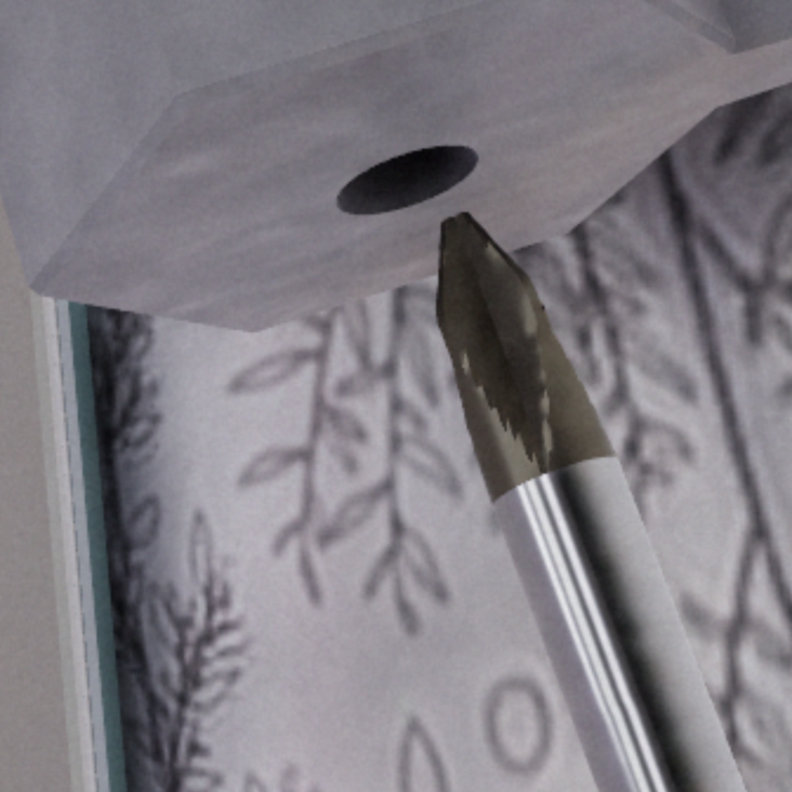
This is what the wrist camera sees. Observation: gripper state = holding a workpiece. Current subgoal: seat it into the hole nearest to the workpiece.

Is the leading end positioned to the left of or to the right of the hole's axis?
right
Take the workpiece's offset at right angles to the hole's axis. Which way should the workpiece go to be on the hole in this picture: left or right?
left
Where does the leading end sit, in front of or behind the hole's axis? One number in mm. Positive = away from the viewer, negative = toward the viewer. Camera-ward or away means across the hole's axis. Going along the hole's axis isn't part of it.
-1
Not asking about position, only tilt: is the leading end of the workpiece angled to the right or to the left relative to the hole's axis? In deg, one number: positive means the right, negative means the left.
-1
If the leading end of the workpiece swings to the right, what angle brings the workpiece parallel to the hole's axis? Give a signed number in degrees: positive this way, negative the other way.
1
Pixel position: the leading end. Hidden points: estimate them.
[455, 219]
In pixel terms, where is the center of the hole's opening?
[407, 180]
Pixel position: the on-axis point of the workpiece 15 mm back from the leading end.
[568, 517]
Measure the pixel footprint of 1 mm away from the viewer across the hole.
7.3
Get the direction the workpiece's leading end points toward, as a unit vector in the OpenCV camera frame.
[-0.35, -0.91, 0.22]
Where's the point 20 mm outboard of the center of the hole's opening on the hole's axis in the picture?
[547, 577]
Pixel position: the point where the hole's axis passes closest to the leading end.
[426, 235]
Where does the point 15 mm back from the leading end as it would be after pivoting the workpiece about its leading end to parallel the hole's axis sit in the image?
[562, 518]
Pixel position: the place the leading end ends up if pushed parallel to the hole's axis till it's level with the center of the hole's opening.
[436, 165]
